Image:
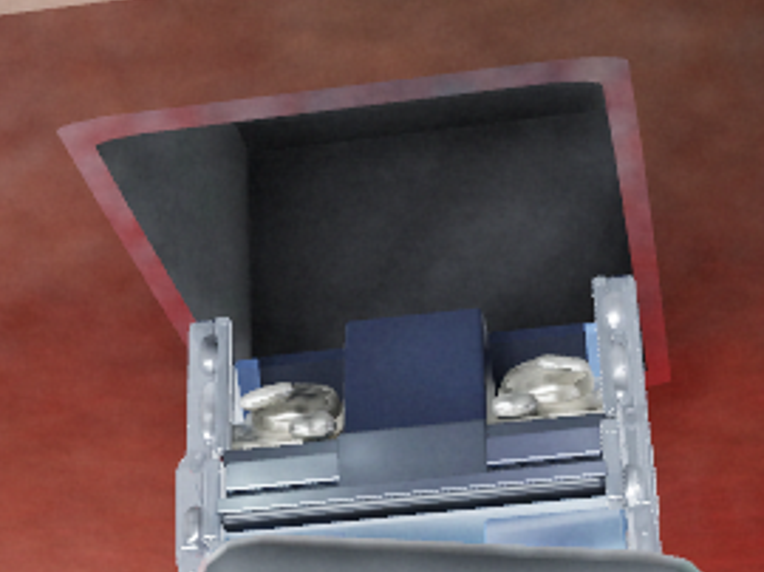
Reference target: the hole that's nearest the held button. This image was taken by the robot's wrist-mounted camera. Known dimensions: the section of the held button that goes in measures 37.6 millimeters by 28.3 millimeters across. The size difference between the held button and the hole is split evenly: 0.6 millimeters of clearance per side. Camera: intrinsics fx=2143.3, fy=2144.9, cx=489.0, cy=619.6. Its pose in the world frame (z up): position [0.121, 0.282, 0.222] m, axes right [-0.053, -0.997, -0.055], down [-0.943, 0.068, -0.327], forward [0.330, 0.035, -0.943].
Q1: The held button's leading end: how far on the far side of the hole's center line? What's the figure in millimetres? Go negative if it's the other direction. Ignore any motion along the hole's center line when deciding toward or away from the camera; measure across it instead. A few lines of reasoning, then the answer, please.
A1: Leading end at (440,407), hole at (402,271)
Gap along the axis ≈ 5.1 mm
Pushed straight in, it lands at (437,340)
Its miss has a component of 70.9 px further from the camera
Scale that way ≈ 6.97 px/mm
Offset = 70.9 / 6.97 = 10.2 mm
Answer: 10.2
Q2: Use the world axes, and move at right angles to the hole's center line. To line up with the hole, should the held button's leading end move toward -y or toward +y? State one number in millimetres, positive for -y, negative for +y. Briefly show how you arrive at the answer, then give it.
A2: Move to the right ≈ -2.1 mm, along [0.00, -1.00, -0.06]
Move further from the camera ≈ -10.2 mm, along [0.00, 0.06, -1.00]
y: -2.1 × -1.0 + -10.2 × 0.06 = 1.5 mm
Answer: -1.5
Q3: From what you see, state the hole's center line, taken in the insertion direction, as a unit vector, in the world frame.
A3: [1.00, 0.00, 0.00]
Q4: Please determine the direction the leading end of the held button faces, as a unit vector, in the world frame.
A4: [1.00, 0.01, -0.06]
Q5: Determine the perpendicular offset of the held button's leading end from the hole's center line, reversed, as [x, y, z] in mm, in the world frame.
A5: [0.0, 1.4, 10.3]
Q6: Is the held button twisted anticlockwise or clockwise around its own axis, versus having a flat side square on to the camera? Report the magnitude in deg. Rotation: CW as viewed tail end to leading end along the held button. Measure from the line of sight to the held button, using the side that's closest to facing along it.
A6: Anticlockwise, 6°
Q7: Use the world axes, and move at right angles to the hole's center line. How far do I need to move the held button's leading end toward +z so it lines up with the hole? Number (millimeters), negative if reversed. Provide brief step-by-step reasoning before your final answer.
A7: Move to the right ≈ -2.1 mm, along [0.00, -1.00, -0.06]
Move further from the camera ≈ -10.2 mm, along [0.00, 0.06, -1.00]
z: -2.1 × -0.06 + -10.2 × -1.0 = 10.3 mm
Answer: 10.3
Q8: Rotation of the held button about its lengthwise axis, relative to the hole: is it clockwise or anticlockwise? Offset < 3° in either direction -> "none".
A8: none
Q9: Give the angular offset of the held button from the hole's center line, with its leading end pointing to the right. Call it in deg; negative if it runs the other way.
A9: 0
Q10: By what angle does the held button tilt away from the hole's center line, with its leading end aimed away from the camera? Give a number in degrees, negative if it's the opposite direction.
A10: 4
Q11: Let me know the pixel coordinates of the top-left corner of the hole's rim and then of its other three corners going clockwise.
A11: (89,139), (602,76), (649,374), (252,417)
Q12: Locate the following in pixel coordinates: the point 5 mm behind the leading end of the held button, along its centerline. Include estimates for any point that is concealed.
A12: (443,472)
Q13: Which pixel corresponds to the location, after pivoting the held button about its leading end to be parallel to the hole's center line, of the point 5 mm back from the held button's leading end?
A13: (443,474)
